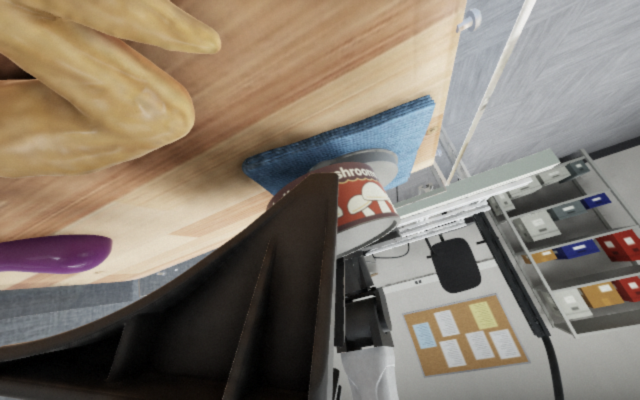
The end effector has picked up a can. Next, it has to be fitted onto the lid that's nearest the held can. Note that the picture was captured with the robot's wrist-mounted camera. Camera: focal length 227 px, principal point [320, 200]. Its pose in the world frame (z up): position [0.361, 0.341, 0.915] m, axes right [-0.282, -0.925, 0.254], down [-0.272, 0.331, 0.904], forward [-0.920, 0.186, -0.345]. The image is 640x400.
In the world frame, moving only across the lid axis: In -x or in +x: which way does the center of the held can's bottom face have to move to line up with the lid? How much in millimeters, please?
-x, 28.1 mm

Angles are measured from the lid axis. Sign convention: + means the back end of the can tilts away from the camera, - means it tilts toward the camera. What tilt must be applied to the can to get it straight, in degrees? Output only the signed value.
+2.3

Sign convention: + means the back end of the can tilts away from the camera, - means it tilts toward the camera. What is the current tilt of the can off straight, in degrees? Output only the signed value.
-2.3

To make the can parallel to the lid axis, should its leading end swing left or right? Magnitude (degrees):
Right, 6.8°

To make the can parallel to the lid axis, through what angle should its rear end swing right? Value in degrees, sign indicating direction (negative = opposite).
-6.8

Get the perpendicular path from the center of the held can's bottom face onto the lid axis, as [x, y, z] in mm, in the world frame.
[-28.1, -18.6, 0.0]

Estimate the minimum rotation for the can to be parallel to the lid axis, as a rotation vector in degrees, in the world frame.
[-7, -2, 0]

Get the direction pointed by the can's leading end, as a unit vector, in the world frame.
[-0.03, 0.12, -0.99]

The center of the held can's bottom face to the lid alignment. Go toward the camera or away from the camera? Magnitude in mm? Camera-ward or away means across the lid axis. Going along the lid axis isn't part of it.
Away, 26.1 mm

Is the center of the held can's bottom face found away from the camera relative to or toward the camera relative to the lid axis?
Toward

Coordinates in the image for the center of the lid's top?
[354, 187]

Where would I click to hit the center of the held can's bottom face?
[321, 198]

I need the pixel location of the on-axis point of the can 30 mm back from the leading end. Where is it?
[342, 246]

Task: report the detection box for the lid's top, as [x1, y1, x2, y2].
[310, 161, 399, 205]

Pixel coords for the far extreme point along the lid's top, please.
[356, 200]

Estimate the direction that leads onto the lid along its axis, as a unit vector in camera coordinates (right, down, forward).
[-0.25, -0.90, 0.34]

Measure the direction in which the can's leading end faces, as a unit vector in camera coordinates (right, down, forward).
[-0.36, -0.85, 0.39]

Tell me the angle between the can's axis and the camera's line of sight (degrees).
66.8°

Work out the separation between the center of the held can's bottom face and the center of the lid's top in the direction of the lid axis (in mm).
10.2 mm

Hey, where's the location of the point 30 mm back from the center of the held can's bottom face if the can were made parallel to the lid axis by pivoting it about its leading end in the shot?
[336, 249]

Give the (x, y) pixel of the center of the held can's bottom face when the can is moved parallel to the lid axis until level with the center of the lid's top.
[317, 182]

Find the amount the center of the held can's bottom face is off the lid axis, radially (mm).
33.7 mm
